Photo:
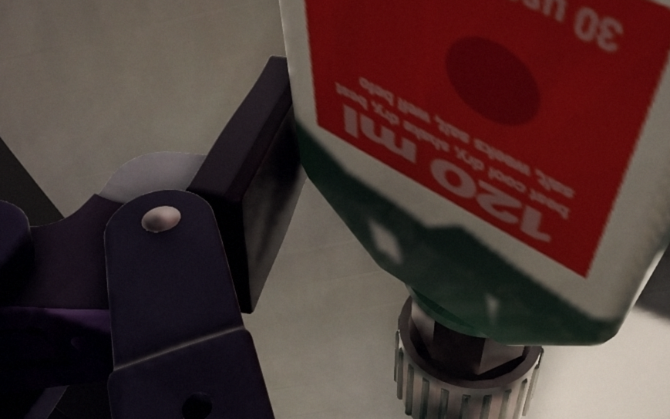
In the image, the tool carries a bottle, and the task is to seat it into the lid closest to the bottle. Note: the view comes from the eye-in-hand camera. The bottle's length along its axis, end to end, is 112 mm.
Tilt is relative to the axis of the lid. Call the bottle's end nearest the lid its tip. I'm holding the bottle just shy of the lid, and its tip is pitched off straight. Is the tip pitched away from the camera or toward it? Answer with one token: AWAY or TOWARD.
AWAY
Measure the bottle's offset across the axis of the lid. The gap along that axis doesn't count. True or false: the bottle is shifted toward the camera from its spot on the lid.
True
